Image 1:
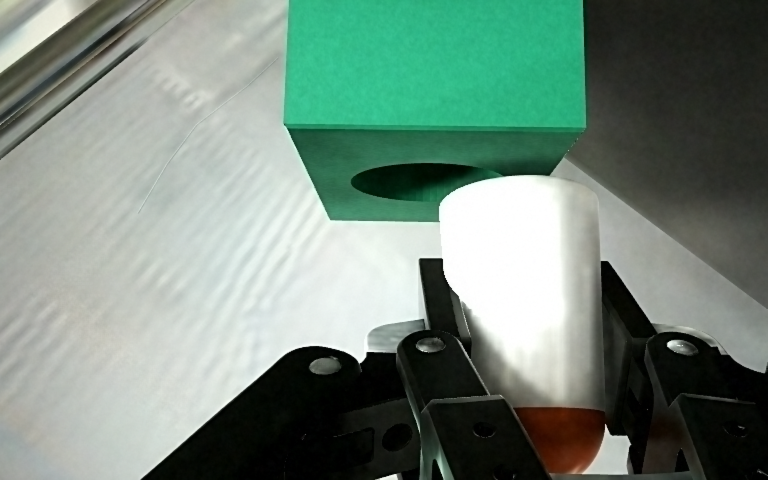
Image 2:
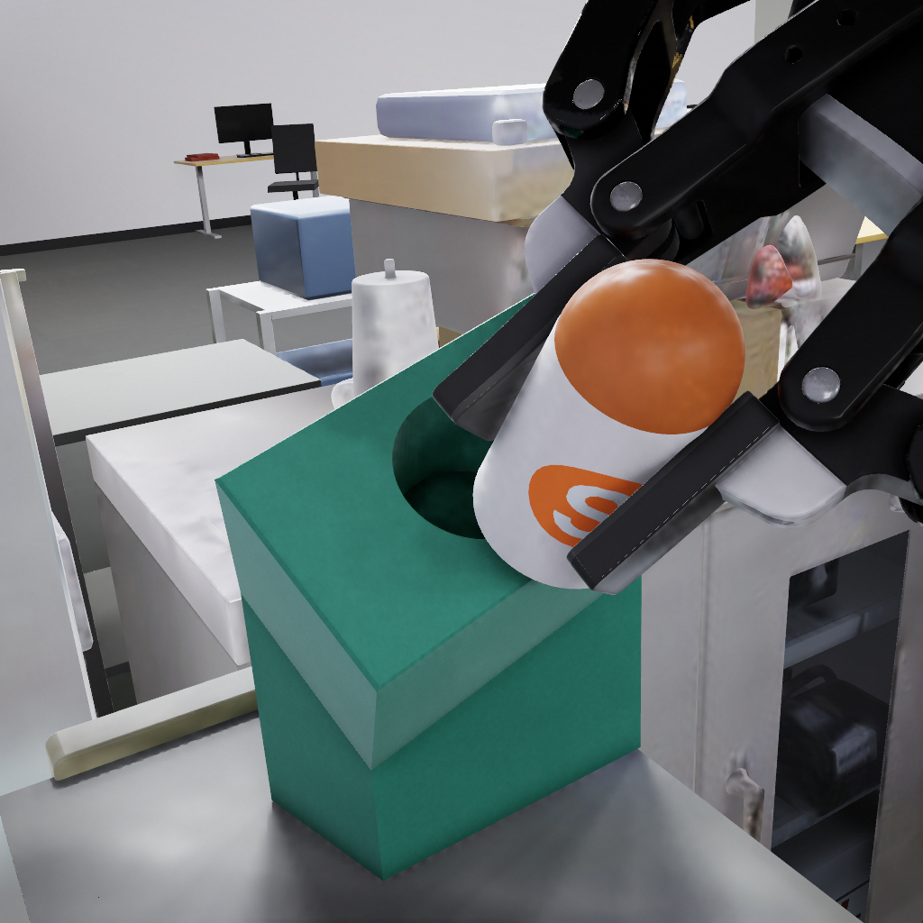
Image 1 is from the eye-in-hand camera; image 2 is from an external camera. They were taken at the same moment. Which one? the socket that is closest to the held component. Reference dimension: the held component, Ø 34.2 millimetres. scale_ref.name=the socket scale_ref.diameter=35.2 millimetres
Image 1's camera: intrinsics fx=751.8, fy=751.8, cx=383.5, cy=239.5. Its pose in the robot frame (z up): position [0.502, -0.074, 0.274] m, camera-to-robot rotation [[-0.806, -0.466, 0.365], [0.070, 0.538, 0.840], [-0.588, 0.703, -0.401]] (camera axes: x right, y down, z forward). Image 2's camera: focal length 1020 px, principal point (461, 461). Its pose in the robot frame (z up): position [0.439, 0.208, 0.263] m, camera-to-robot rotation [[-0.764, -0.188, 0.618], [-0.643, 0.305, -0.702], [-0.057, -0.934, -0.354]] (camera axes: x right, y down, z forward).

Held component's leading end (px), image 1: (517, 204)
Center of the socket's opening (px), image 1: (428, 184)
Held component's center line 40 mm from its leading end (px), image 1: (527, 388)
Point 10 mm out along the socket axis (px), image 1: (428, 227)
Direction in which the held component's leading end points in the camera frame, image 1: [0.00, -0.95, 0.31]
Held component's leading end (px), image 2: (559, 509)
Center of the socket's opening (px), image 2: (480, 459)
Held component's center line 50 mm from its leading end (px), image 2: (657, 336)
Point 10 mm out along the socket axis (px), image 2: (486, 433)
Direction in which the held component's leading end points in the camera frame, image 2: [-0.22, 0.56, 0.80]
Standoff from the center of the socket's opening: 4.9 mm
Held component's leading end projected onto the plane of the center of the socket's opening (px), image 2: (555, 521)
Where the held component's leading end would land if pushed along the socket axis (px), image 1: (517, 182)
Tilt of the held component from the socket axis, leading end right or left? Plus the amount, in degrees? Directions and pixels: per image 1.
Left, 2°
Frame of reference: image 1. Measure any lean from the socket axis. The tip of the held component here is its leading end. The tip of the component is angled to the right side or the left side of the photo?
It is angled to the left side.
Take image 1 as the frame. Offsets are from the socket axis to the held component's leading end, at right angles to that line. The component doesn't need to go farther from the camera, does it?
Yes, it does.
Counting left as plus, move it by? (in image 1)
19.5 mm
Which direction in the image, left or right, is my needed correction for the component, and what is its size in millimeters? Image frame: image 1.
Left, 19.5 mm
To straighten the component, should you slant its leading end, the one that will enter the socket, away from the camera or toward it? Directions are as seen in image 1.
toward
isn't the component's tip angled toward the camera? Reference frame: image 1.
no
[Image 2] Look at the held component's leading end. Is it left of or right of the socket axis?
Right
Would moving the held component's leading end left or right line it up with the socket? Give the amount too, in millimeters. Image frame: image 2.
Left, 17.4 mm
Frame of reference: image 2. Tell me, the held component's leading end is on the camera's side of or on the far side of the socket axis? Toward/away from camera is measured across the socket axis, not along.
Camera's side
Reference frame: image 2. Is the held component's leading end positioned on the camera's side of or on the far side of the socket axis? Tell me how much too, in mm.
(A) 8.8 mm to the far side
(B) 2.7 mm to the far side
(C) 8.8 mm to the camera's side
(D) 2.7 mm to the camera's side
C
